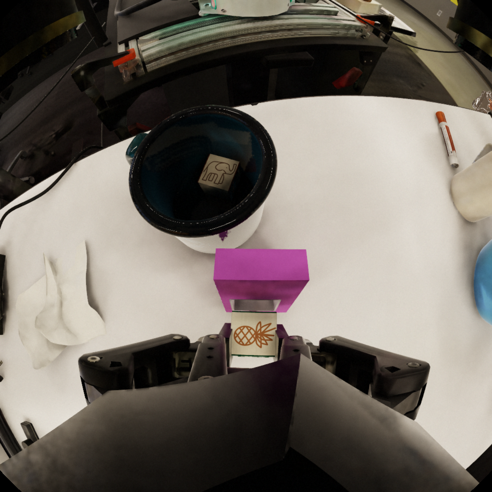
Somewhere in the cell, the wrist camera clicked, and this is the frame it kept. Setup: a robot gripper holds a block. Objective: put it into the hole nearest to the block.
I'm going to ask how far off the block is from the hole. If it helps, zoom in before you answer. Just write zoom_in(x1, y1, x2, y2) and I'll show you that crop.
zoom_in(210, 280, 310, 380)
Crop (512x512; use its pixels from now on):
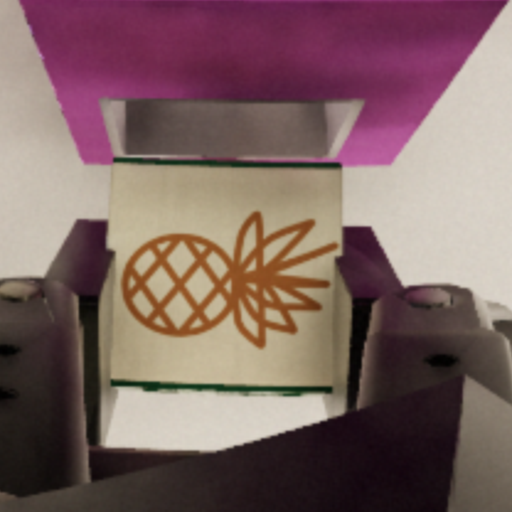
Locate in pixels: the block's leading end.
[228, 182]
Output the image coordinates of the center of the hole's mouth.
[228, 132]
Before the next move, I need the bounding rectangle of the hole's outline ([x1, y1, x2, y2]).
[110, 100, 353, 156]
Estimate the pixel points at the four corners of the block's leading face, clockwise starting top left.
[111, 156], [343, 161], [327, 203], [131, 198]
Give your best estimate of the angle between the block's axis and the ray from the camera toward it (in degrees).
78.6
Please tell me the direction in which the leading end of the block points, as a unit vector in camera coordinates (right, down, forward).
[0.04, -0.88, 0.48]
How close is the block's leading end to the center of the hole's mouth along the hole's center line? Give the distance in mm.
10.4 mm
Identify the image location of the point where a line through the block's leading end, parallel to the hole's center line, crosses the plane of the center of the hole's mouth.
[228, 111]
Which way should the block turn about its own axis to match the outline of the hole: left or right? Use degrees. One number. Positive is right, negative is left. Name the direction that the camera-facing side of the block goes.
2.3
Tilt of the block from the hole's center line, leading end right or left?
Right
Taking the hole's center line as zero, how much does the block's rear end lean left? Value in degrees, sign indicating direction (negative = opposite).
1.6
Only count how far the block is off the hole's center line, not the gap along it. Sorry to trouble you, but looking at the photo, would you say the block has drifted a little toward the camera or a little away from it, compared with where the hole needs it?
toward
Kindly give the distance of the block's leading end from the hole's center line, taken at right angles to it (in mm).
12.2
